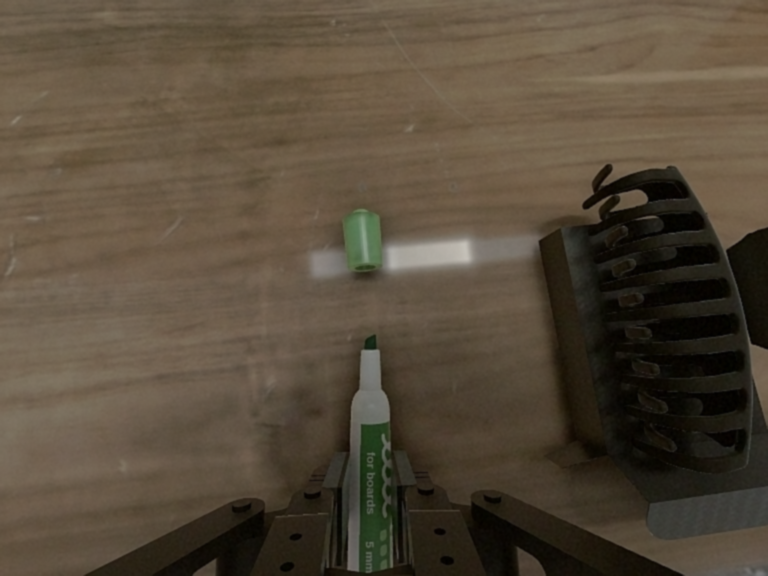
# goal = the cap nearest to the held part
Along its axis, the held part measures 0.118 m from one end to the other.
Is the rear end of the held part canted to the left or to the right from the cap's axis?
Left

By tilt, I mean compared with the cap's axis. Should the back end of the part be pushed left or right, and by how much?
Right, 5°

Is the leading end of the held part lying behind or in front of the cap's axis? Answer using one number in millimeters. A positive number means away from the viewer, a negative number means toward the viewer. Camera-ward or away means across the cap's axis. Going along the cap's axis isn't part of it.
0

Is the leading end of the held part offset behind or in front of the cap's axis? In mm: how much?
0 mm

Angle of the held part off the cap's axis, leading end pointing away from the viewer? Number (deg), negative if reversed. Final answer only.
0
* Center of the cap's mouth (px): (365, 267)
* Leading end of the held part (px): (372, 334)
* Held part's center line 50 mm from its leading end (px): (372, 458)
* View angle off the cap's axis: 77°
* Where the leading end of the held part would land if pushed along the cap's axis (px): (366, 267)
